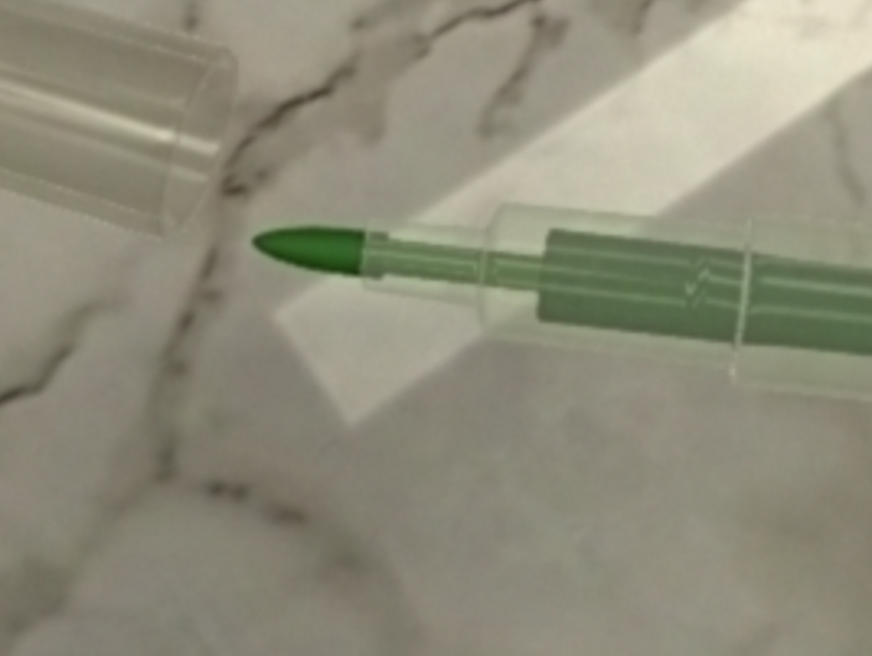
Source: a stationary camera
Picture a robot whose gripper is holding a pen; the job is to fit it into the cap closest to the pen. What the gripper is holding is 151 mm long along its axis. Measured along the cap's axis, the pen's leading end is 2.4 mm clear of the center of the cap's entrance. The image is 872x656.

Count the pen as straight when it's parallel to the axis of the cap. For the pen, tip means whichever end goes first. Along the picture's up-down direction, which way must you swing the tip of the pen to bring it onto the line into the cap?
Upward
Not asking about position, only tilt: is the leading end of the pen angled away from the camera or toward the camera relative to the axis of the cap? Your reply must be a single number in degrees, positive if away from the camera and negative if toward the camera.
-2.4
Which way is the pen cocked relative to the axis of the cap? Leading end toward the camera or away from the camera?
toward
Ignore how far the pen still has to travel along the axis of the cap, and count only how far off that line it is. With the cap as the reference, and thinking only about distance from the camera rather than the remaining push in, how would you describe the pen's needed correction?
Closer to the camera
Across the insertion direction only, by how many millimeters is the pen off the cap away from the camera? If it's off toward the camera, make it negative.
+8 mm
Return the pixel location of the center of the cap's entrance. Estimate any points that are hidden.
(200, 144)
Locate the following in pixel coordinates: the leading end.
(251, 241)
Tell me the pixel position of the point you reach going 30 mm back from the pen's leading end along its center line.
(795, 303)
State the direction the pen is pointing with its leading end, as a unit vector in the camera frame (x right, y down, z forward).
[-0.99, -0.12, -0.08]
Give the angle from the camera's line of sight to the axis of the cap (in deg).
76.5°
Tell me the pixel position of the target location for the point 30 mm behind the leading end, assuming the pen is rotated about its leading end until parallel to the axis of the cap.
(778, 394)
